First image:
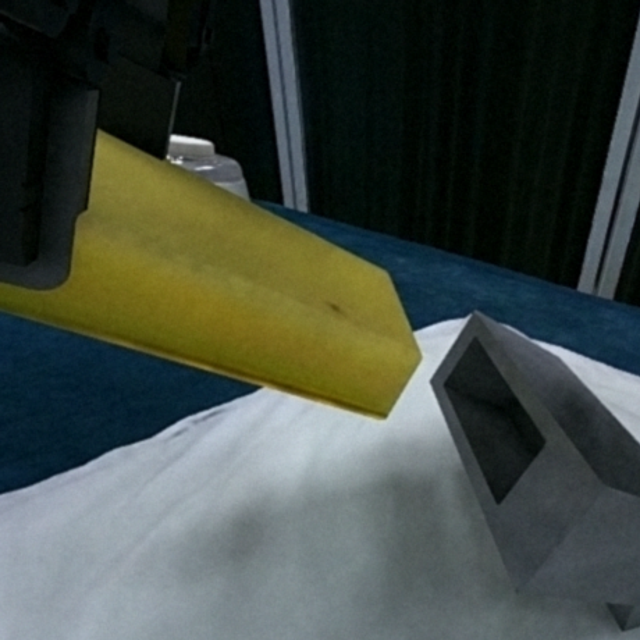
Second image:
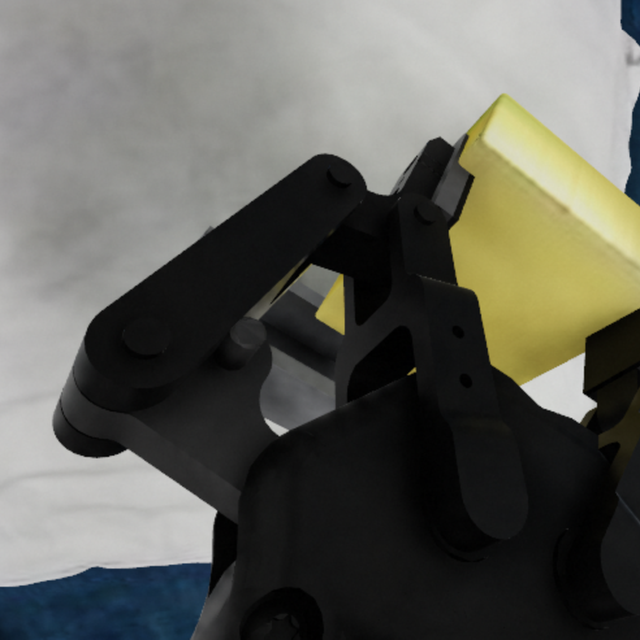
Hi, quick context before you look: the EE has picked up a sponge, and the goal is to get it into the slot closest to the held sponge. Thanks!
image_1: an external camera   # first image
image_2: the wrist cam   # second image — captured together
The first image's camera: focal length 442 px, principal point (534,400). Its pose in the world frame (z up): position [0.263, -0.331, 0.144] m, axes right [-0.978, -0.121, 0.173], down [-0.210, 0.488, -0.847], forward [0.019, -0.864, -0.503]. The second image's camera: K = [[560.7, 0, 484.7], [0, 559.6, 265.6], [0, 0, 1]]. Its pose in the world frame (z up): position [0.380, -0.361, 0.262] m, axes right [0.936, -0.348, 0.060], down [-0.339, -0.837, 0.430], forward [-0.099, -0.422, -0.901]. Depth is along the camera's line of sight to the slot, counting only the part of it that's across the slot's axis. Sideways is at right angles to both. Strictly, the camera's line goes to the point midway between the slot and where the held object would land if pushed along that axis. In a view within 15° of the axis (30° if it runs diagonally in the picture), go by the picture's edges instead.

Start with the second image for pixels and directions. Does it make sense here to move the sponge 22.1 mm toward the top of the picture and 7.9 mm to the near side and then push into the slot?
Yes. It's already straight, so go ahead.
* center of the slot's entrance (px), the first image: (484,408)
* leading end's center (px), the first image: (387,336)
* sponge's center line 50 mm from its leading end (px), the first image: (217,265)
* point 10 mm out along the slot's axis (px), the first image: (461,398)
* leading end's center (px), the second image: (405,343)
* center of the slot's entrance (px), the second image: (319,340)
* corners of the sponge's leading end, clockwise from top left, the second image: (341,271), (483,365), (468,414), (312,317)
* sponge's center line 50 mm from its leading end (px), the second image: (479,286)
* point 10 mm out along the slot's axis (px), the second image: (329,331)
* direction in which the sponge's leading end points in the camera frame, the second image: [-0.58, 0.47, 0.66]
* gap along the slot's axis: 33.9 mm
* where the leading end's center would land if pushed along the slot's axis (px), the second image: (365,370)
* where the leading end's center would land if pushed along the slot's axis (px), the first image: (468,372)

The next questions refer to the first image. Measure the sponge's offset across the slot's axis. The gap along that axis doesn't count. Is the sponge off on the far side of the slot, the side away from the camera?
Yes
